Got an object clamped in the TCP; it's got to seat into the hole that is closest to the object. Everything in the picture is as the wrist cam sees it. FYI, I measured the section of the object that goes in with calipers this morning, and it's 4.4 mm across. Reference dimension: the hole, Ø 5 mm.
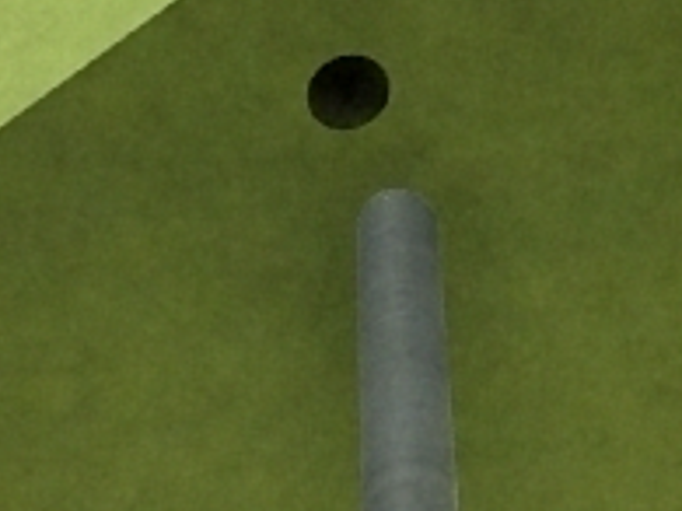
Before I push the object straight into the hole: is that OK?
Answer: Not yet. Swing the object's back end 10° right and 7° away from the camera, pivoting on its leading end. Then slide it straight in.
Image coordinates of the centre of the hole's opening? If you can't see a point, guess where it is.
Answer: (348, 92)
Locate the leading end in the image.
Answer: (396, 209)
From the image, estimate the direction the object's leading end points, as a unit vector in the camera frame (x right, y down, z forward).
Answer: [-0.05, -0.53, 0.85]
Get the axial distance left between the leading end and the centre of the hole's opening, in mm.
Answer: 13 mm
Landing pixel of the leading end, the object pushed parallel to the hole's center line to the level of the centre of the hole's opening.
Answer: (348, 98)
